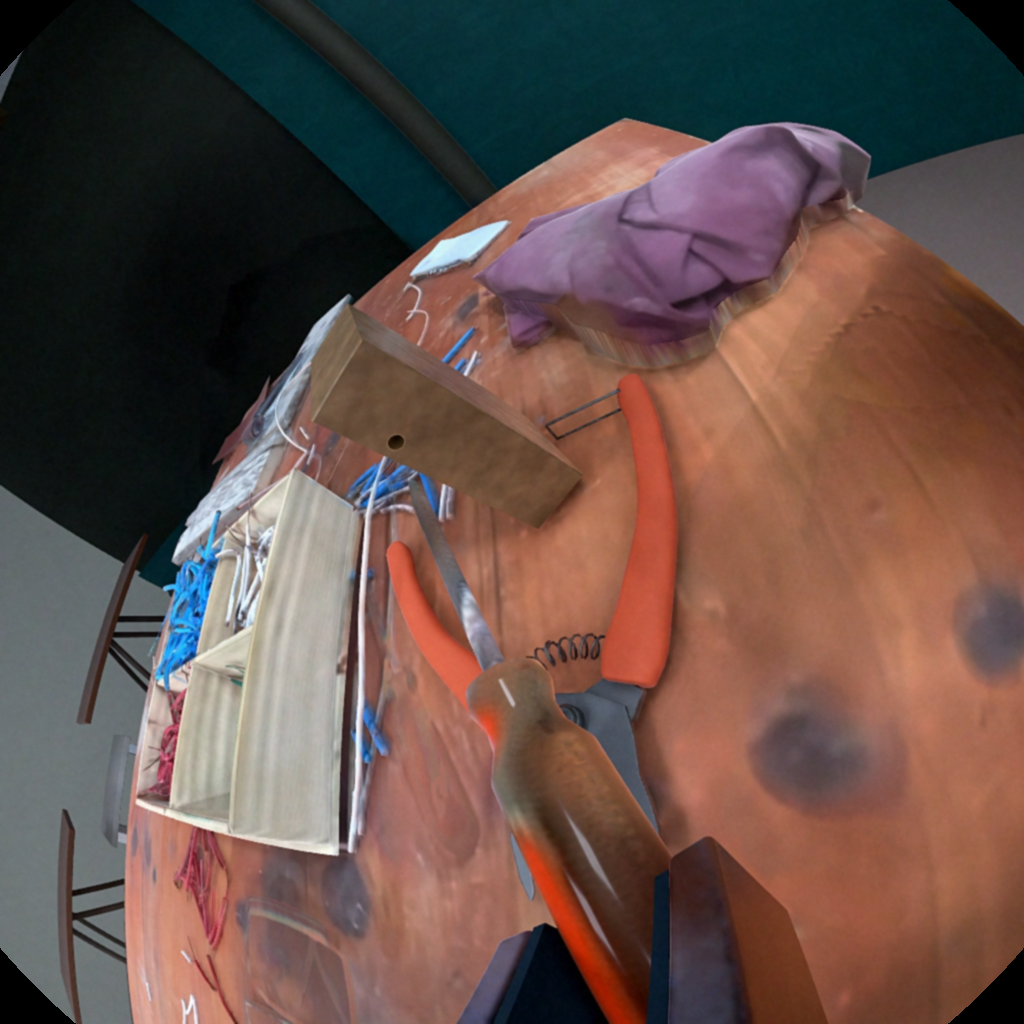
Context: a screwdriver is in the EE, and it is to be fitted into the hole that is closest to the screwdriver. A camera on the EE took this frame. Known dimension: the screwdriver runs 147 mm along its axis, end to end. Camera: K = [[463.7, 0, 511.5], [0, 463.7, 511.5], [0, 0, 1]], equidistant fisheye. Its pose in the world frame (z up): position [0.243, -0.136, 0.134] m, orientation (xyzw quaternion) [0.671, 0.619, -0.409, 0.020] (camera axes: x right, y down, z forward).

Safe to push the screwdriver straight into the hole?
Not yet. Shift the screwdriver 1.7 mm nearer to the camera. Then push it straight in.
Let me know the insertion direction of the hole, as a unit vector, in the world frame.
[-0.82, -0.57, 0.00]
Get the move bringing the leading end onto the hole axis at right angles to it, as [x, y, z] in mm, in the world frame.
[-0.4, 0.6, 1.5]
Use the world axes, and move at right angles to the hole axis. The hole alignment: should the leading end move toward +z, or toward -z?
+z
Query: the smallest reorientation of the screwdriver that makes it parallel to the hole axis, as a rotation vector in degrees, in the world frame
[0, 0, -1]
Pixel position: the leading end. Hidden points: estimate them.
(412, 483)
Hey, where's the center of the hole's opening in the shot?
(396, 442)
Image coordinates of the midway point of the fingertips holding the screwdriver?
(640, 940)
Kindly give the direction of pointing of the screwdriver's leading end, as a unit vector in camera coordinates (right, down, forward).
[-0.39, -0.55, 0.74]
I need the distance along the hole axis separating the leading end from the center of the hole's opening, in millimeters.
22.4 mm
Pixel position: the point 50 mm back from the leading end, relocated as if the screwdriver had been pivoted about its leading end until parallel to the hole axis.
(469, 617)
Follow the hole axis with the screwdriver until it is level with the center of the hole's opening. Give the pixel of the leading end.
(397, 446)
